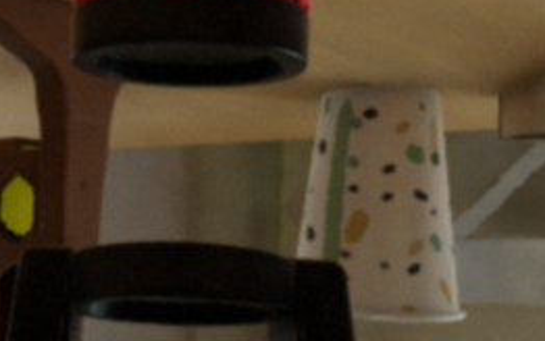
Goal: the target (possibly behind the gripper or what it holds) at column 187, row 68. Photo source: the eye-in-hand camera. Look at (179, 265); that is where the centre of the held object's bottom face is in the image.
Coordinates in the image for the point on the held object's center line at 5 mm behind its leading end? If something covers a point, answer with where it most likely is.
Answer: (178, 302)

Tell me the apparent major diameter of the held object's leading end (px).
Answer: 234

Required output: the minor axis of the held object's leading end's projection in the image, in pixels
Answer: 44

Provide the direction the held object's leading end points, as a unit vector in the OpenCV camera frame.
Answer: [0.04, -0.97, 0.25]

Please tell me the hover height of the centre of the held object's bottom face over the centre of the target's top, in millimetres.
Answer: 26.8

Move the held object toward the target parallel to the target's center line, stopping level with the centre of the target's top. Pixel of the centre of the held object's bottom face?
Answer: (186, 66)

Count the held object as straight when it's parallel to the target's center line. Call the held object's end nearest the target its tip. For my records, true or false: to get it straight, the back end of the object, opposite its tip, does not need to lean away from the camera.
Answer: False

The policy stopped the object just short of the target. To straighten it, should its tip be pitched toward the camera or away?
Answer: Its tip should be pitched toward the camera.
